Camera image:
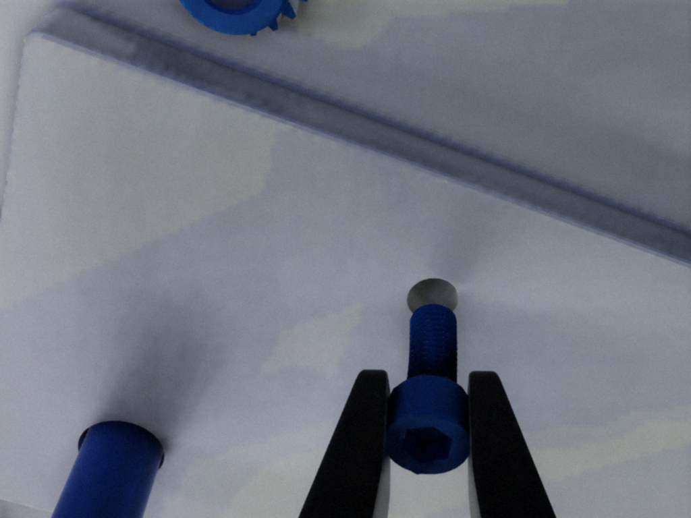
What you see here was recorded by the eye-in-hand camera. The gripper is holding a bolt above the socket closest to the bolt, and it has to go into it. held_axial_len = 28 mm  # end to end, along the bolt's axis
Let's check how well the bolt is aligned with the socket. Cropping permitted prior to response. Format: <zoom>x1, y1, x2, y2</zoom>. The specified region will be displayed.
<zoom>280, 230, 550, 500</zoom>
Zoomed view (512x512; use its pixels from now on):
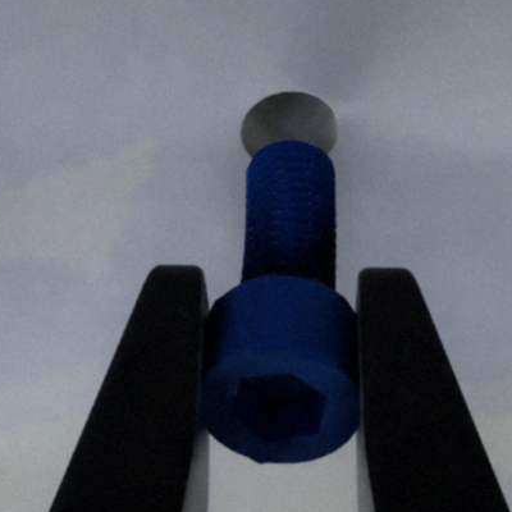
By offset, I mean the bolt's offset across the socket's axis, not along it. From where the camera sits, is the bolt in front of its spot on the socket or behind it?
in front
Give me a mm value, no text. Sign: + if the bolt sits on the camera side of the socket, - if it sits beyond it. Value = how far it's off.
0.7
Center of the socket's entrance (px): (289, 132)
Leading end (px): (291, 171)
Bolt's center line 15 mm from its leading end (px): (286, 286)
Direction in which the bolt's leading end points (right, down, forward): [0.12, -0.56, 0.82]
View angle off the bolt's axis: 38°
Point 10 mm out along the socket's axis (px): (297, 199)
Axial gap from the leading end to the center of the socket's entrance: 6.8 mm
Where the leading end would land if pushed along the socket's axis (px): (285, 126)
